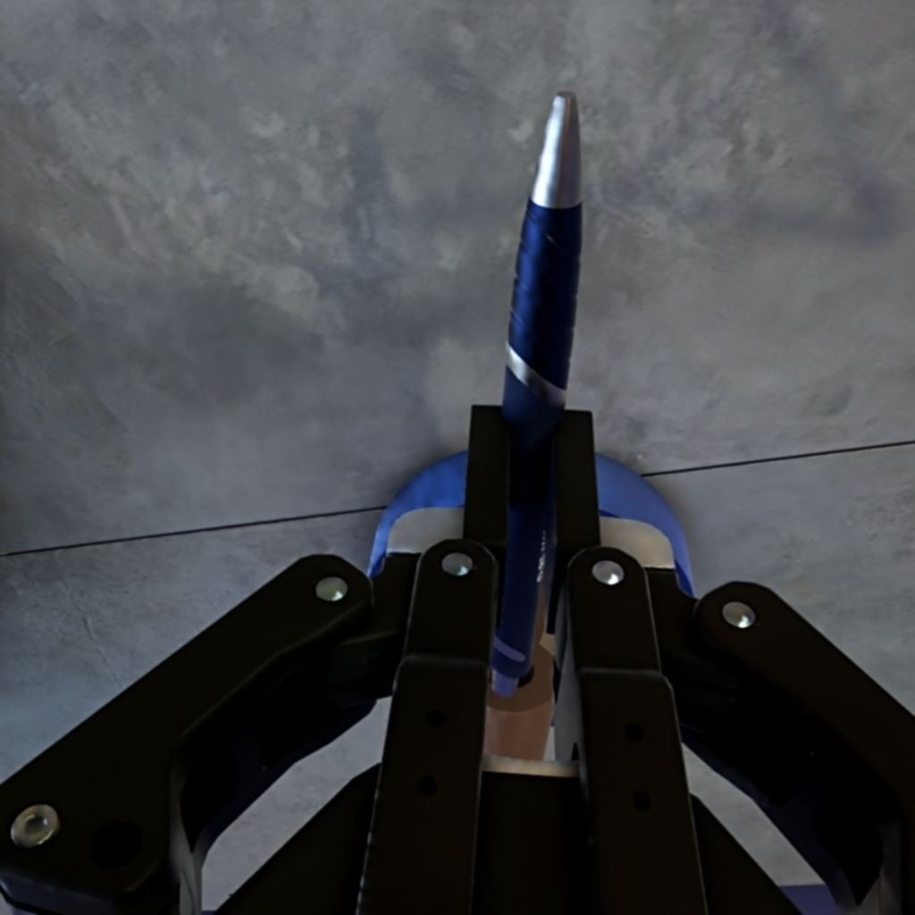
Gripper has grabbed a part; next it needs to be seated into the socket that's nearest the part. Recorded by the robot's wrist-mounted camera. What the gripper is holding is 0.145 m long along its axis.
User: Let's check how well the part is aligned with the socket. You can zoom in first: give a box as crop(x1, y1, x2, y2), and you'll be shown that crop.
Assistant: crop(380, 580, 630, 830)
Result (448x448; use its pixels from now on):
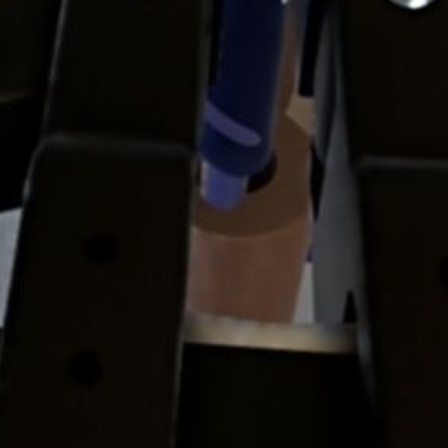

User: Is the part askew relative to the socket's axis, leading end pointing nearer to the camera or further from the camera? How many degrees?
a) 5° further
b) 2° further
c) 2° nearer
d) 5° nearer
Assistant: a

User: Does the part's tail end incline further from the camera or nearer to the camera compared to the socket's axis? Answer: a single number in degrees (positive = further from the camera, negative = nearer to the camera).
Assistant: -5

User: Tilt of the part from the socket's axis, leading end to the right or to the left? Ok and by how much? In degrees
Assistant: 2° right

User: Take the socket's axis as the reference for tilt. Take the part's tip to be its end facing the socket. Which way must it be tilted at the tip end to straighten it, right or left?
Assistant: left
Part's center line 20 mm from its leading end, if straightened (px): (238, 94)

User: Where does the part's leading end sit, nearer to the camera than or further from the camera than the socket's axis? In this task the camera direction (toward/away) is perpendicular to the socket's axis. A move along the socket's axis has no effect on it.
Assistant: Nearer
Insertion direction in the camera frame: [-0.07, 0.79, 0.61]
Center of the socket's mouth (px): (232, 163)
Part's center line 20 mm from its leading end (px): (232, 103)
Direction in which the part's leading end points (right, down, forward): [-0.03, 0.74, 0.67]
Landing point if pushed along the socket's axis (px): (216, 233)
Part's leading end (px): (222, 194)
